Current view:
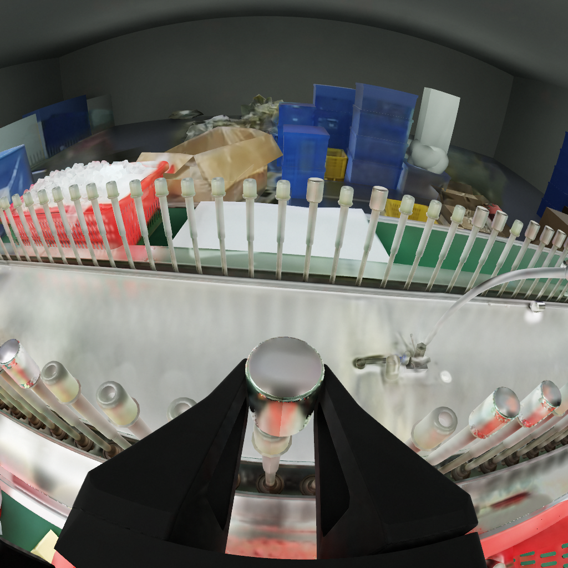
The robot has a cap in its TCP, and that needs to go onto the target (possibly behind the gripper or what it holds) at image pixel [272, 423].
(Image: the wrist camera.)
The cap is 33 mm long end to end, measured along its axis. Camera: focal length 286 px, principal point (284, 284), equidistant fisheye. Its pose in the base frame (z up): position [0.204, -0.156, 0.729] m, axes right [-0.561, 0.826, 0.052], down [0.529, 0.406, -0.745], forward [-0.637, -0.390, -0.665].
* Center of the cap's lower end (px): (281, 408)
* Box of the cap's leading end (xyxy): [249, 381, 312, 436]
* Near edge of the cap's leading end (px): (279, 436)
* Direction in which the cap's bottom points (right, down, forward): [-0.05, 0.76, 0.64]
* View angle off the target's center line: 20.2 degrees
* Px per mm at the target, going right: 1.9
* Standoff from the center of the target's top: 36.5 mm
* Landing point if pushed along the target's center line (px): (278, 434)
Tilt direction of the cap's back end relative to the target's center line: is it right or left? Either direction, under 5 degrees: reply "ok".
ok
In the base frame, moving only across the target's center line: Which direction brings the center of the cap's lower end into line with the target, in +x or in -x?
-x
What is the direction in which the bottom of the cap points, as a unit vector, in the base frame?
[0.02, 0.02, -1.00]
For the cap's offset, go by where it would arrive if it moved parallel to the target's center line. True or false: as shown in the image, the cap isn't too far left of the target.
True
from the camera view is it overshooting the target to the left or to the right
to the right
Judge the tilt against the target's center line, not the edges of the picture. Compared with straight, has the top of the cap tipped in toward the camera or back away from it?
It has tipped 1.7 degrees back away from the camera.
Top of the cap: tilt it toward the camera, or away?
Toward
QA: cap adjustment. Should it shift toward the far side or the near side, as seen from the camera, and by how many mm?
Far side, 6.0 mm
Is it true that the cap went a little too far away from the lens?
No
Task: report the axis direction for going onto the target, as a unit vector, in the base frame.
[0.00, 0.00, -1.00]
